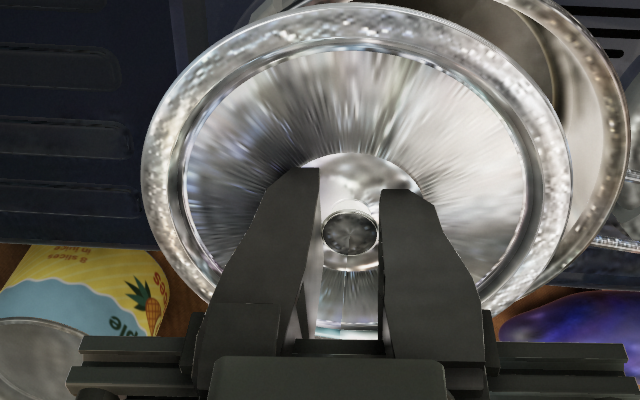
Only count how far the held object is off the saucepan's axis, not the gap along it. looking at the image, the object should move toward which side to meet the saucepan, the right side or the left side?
the right side
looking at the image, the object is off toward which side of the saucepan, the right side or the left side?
the left side
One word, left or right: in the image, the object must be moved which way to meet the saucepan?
right
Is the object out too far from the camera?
Yes
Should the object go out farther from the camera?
No
